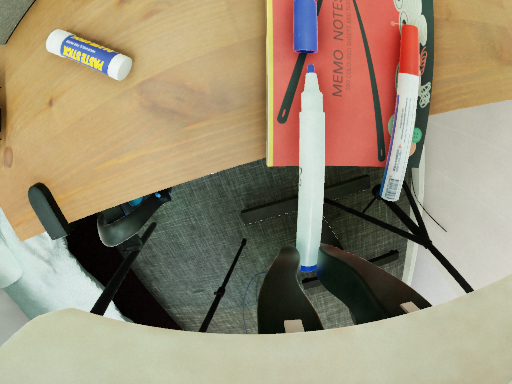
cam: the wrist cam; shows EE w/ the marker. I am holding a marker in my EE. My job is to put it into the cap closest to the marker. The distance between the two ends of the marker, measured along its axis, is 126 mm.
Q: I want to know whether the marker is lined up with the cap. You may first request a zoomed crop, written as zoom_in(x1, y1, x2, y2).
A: zoom_in(250, 20, 350, 120)
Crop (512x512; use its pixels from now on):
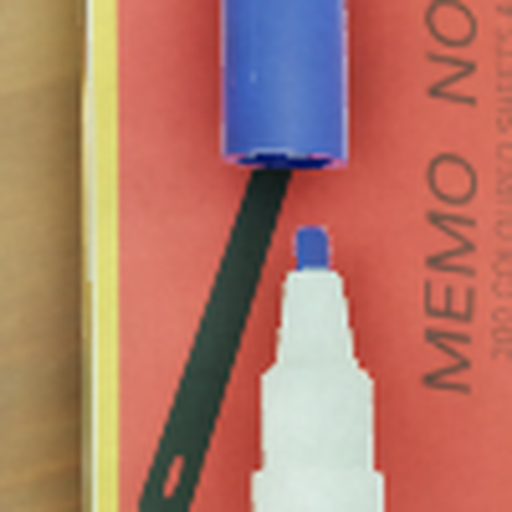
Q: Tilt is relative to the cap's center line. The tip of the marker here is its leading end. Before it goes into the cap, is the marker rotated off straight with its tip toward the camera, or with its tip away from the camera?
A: It's rotated with its tip away from the camera.
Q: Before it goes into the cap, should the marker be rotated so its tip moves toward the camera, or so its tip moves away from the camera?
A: It should be rotated so its tip moves toward the camera.
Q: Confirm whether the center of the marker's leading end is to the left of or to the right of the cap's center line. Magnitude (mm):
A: 3.1 mm right
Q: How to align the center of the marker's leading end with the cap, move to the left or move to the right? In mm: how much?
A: 3.1 mm left
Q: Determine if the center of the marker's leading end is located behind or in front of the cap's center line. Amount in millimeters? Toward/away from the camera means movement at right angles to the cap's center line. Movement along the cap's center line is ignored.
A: Hard to tell from this view: somewhere between 13.0 mm in front and 6.0 mm behind. I'd look again from closer, or from another side.
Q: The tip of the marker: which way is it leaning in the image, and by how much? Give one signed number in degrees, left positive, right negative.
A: 3°
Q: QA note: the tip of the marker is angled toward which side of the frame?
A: Left
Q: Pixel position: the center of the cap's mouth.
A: (285, 161)
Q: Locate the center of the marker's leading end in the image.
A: (311, 228)
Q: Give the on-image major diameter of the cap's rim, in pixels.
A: 102
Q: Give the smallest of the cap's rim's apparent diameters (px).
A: 14
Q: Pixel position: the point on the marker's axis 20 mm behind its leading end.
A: (316, 395)
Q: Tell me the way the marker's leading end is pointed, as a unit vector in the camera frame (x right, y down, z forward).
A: [-0.01, -0.98, -0.20]
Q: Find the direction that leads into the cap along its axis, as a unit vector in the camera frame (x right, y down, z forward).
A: [-0.01, -0.90, -0.44]
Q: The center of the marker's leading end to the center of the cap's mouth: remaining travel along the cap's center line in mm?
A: 9.2 mm
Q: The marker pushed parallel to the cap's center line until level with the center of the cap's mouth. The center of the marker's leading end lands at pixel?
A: (311, 151)
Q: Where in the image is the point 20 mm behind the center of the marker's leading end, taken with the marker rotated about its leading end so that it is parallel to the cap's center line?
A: (307, 398)
